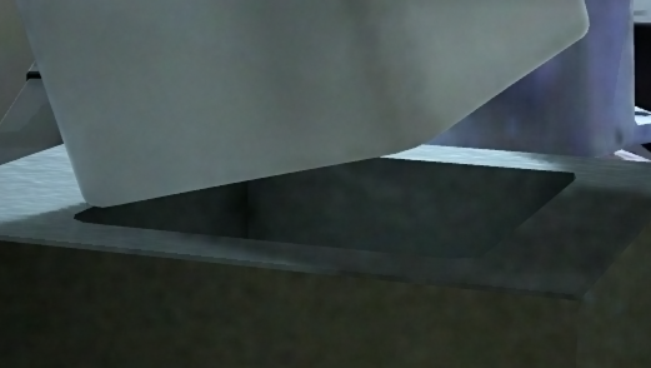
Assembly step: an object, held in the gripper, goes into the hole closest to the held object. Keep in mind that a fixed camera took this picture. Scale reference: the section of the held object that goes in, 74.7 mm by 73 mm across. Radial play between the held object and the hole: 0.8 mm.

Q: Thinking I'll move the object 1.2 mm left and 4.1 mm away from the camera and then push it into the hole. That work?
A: Not yet. Swing the object's tail end 18 degrees right, pivoting on its bottom. Twist it 11 degrees counterclockwise, as seen from its tail end. Then make that move, and slide it straight in.
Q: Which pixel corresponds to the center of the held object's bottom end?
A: [347, 119]
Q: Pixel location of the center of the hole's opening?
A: [340, 195]
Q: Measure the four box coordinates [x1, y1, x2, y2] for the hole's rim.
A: [59, 145, 583, 261]
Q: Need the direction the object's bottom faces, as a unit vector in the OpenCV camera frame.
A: [0.30, 0.93, 0.22]
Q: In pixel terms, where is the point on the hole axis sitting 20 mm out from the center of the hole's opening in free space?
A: [341, 87]
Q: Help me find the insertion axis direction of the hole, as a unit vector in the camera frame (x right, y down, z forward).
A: [-0.01, 0.97, 0.23]
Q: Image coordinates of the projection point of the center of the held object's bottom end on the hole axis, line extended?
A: [341, 115]
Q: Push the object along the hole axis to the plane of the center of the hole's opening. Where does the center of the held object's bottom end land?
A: [346, 200]
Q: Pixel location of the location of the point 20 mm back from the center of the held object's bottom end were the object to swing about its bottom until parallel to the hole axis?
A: [348, 8]
